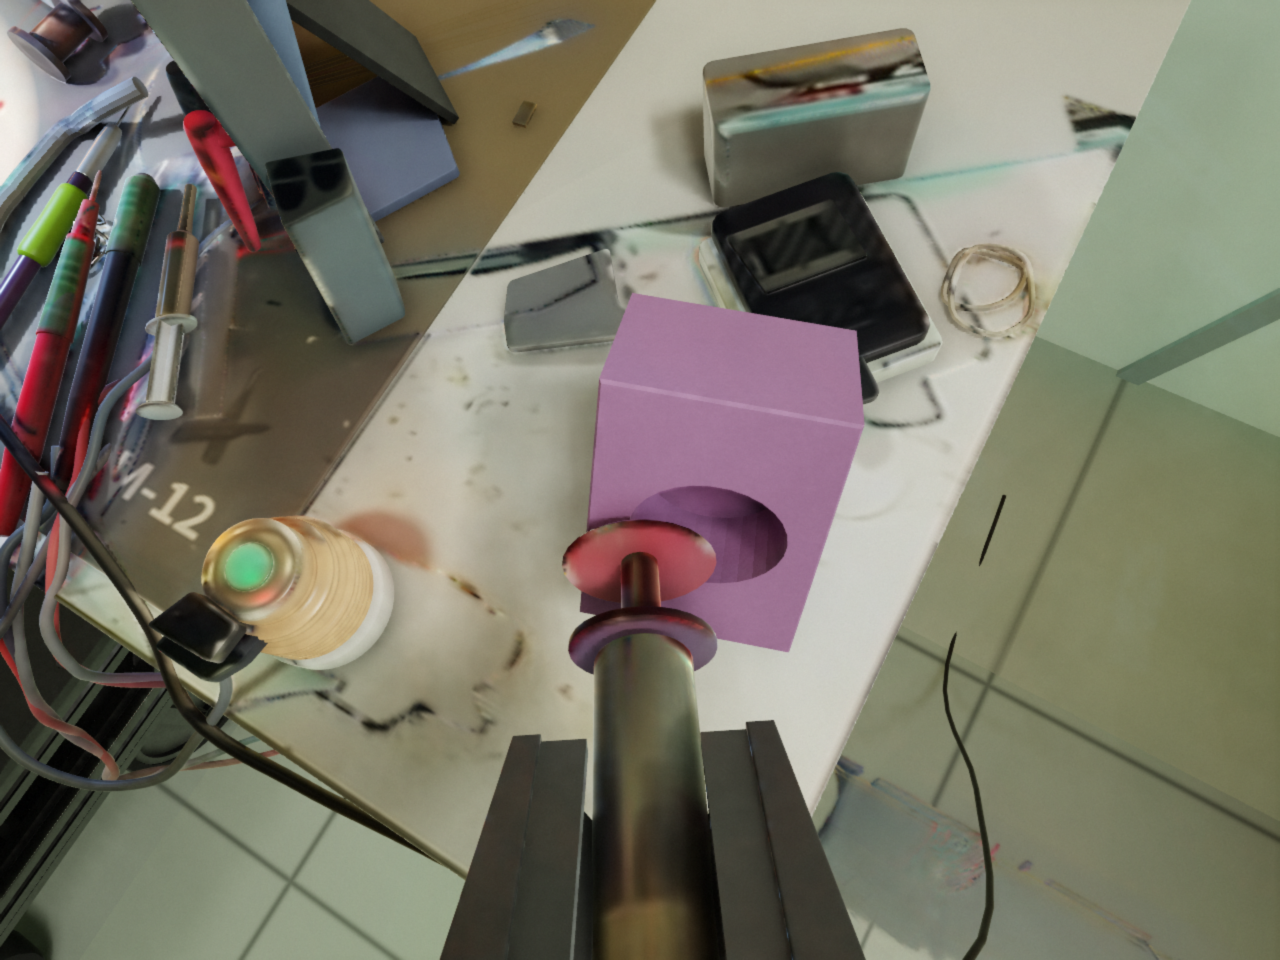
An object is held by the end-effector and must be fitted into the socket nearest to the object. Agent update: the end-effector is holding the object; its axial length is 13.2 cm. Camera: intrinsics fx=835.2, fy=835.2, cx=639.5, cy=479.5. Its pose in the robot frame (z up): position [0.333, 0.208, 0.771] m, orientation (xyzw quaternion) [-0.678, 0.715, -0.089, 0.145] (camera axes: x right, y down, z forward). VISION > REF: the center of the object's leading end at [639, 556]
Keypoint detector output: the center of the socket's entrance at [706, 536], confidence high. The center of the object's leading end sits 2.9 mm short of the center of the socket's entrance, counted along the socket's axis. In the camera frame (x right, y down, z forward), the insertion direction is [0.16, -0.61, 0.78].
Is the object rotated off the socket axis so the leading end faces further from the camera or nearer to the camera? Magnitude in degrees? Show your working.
If it were straight, the object would be seen about 44° from end-on
It's seen about 47° from end-on
Its tail end leans 47 - 44 = 3° further from the camera, so its leading end points nearer to the camera
Answer: 3° nearer
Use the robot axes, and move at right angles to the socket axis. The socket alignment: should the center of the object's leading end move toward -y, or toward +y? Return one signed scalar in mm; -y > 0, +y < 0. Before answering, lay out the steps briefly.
Move to the right ≈ 13.8 mm, along [-0.24, -0.97, -0.10]
Move further from the camera ≈ -7.2 mm, along [-0.52, 0.21, -0.83]
y: 13.8 × -0.97 + -7.2 × 0.21 = -14.9 mm
Answer: +14.9
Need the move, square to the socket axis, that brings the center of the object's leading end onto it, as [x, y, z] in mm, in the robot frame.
[0.4, -14.9, 4.6]
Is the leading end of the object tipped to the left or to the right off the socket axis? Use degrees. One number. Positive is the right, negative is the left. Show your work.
Leading end at [639, 556]
50 mm back along its center line: [648, 764]
If it were straight, that would be at [592, 750]
The difference has a component of 56.6 px to the right
At about 5.66 px/mm, that's 56.6 / 5.66 = 10.0 mm
Its tail end leans asin(10.0 / 50) = 12° that way, so its leading end points to the left
Answer: -12
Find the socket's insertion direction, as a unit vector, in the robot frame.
[0.82, -0.15, -0.55]
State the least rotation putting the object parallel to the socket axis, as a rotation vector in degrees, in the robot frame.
[-5, 5, -9]
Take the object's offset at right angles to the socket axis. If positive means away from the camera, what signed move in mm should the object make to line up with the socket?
-7.2 mm
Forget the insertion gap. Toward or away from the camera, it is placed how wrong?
Too far away from the camera
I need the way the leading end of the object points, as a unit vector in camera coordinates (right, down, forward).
[-0.03, -0.67, 0.74]
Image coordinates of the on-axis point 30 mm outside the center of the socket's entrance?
[691, 640]
